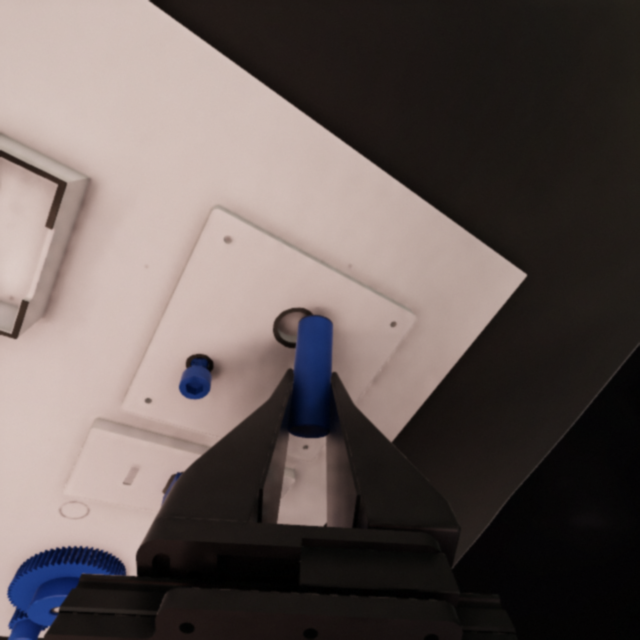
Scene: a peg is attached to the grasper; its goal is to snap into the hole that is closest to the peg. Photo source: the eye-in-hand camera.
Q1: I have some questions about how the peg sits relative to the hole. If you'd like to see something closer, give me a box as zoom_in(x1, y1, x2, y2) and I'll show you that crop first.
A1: zoom_in(210, 240, 410, 440)
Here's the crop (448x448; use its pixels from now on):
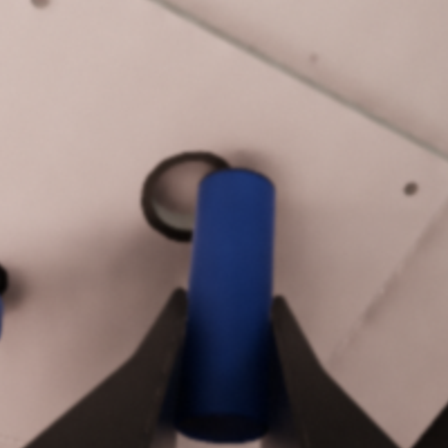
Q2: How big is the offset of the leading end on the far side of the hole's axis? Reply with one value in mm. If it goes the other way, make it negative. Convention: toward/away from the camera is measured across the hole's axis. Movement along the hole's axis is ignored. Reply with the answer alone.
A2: -2
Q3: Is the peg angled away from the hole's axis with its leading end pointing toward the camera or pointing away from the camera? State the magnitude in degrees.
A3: toward, 25°
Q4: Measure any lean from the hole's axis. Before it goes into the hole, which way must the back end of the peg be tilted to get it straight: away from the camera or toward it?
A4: The back end must be tilted 25° toward the camera.
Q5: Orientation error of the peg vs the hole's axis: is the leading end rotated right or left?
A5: right
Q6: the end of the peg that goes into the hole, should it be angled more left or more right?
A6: left
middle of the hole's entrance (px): (191, 197)
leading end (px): (236, 188)
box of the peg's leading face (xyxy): [197, 165, 275, 210]
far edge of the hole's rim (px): (203, 229)
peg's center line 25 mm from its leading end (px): (230, 297)
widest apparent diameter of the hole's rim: 80 px
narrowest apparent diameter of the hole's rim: 69 px
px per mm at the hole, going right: 4.6
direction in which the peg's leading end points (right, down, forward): [0.04, -0.82, 0.58]
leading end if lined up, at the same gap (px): (196, 213)
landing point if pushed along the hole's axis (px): (230, 173)
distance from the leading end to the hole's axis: 10 mm
